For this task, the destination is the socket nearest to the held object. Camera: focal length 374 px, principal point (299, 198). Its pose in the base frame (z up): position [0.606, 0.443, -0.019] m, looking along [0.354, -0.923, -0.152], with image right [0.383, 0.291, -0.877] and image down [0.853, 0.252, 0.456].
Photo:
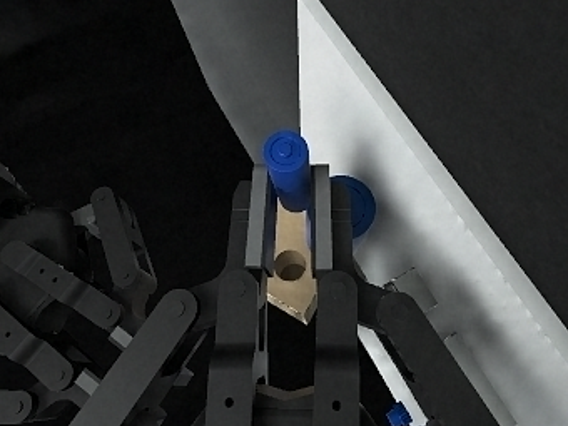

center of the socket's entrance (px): (290, 265)
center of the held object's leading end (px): (295, 197)
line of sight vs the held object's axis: 17 degrees
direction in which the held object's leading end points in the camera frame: [0.06, 0.29, 0.96]
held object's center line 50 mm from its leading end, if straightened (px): (283, 127)
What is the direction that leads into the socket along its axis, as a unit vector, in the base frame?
[0.72, -0.70, 0.00]
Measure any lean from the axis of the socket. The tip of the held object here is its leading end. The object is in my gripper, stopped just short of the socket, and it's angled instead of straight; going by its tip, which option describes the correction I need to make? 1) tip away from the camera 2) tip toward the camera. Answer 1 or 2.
2
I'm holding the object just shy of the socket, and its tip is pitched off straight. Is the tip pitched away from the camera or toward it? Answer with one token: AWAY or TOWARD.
AWAY
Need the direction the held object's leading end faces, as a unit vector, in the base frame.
[0.61, -0.79, -0.06]
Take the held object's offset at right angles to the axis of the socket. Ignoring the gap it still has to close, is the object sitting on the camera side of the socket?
No
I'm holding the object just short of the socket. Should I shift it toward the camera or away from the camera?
I should shift it toward the camera.
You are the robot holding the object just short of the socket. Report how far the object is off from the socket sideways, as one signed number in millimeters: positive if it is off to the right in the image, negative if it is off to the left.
+11.3 mm
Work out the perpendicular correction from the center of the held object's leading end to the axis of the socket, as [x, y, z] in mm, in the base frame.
[1.8, 1.9, 12.3]
